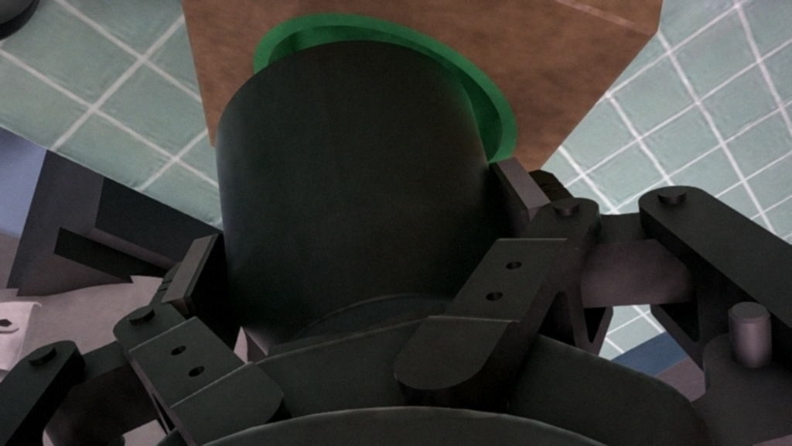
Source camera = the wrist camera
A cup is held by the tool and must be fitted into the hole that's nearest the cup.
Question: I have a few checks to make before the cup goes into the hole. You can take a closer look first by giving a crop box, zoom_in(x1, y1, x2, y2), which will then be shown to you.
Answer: zoom_in(140, 0, 570, 430)
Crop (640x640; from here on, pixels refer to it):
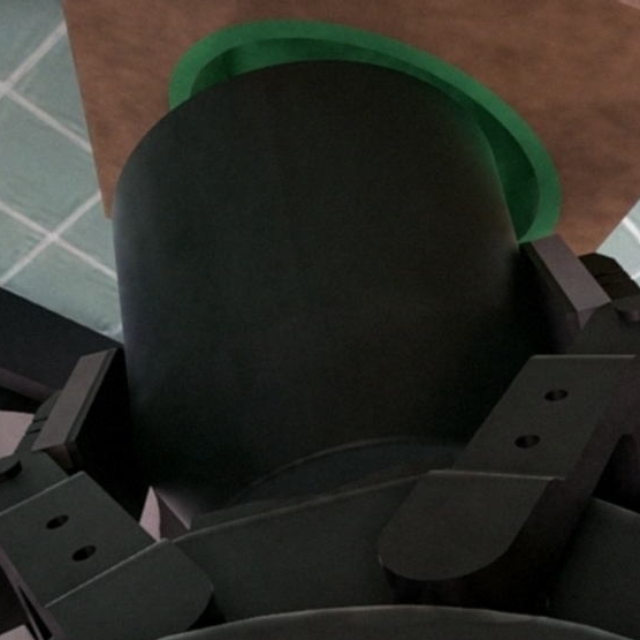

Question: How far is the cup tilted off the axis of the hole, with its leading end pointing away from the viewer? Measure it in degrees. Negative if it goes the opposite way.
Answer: 21

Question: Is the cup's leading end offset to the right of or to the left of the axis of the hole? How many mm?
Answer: Left, 5.9 mm

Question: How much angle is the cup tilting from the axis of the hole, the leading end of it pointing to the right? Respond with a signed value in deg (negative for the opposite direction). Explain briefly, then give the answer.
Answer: Leading end at [310, 221]
50 mm back along its center line: [349, 432]
If it were straight, that would be at [222, 454]
The difference has a component of 108.9 px to the right
At about 5.77 px/mm, that's 108.9 / 5.77 = 18.9 mm
Its rear end leans asin(18.9 / 50) = 22° that way, so its leading end points to the left
Answer: -22

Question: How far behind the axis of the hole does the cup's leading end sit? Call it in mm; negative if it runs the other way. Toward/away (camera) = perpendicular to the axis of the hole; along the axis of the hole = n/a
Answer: -7.2
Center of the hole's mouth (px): [361, 167]
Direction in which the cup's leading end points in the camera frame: [-0.18, -0.77, 0.61]
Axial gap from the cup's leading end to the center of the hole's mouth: 20.2 mm
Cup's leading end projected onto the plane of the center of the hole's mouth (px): [341, 140]
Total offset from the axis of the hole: 9.3 mm
